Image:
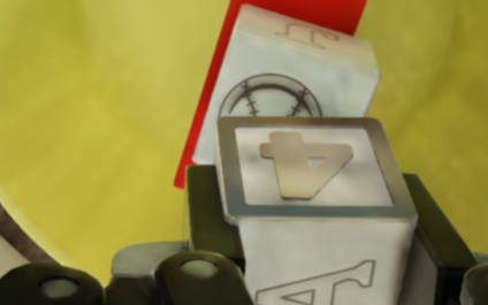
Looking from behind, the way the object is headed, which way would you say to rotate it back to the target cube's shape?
Clockwise.
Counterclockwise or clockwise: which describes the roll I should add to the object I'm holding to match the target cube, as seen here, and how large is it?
Clockwise, 14°.
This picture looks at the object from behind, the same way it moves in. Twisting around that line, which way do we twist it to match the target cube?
Clockwise.
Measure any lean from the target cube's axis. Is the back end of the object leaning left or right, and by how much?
Right, 9°
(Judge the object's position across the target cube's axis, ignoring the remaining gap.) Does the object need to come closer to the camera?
Yes.
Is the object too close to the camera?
No.
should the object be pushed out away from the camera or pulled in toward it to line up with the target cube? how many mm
pulled in toward the camera, 7 mm
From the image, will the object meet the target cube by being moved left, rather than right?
Yes
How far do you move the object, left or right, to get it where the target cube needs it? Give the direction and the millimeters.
2 mm left
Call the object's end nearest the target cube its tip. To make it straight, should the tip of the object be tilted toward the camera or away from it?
The tip should be tilted 13° away from the camera.
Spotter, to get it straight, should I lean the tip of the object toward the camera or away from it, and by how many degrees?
Away from the camera, 13°
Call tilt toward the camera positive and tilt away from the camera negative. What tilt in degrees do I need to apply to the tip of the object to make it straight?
-13°
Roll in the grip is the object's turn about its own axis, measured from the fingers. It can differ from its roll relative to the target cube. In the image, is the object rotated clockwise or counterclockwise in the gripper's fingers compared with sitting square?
counterclockwise
